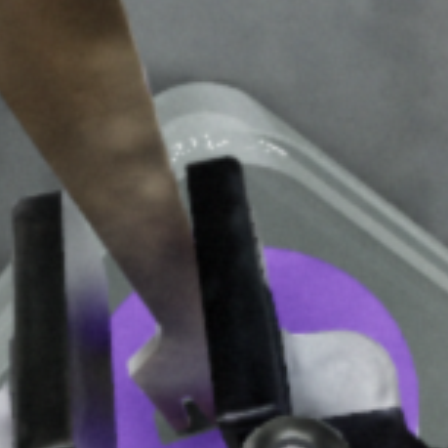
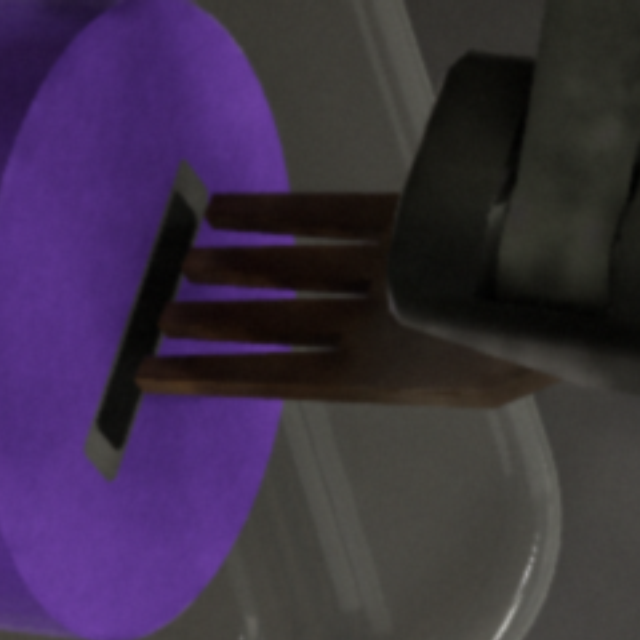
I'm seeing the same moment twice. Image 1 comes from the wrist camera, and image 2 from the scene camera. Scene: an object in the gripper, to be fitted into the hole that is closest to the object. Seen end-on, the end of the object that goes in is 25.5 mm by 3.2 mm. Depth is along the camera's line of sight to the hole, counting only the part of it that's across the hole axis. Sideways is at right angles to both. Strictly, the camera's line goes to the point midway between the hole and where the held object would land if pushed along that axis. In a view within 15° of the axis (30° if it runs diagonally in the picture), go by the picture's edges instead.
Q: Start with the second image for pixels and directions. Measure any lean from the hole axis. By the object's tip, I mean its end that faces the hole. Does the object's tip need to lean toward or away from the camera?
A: It needs to lean toward the camera.
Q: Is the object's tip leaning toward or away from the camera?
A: It's leaning away from the camera.
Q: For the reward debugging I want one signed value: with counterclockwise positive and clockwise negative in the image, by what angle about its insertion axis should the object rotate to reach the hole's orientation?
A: 7°
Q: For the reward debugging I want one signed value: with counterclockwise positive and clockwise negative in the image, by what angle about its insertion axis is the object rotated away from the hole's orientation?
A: -7°
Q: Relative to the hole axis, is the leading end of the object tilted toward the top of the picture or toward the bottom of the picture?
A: down
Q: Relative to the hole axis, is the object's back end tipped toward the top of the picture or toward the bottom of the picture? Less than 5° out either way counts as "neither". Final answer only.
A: neither
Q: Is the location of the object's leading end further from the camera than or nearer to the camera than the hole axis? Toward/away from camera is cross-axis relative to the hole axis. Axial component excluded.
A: nearer
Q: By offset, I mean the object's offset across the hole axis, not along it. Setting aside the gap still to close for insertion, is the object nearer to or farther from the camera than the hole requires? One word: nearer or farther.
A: nearer
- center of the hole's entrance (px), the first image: (242, 400)
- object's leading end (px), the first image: (235, 412)
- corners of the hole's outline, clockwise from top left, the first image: (168, 407), (306, 363), (316, 392), (177, 437)
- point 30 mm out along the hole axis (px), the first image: (219, 343)
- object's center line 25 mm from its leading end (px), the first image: (219, 380)
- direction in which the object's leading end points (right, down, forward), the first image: [0.14, 0.33, 0.93]
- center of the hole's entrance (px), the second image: (147, 320)
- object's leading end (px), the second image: (176, 292)
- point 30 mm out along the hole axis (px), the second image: (402, 342)
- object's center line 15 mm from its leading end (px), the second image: (297, 295)
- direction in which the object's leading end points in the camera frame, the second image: [-0.81, -0.05, 0.59]
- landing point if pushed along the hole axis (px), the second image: (139, 289)
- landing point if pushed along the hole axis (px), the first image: (238, 420)
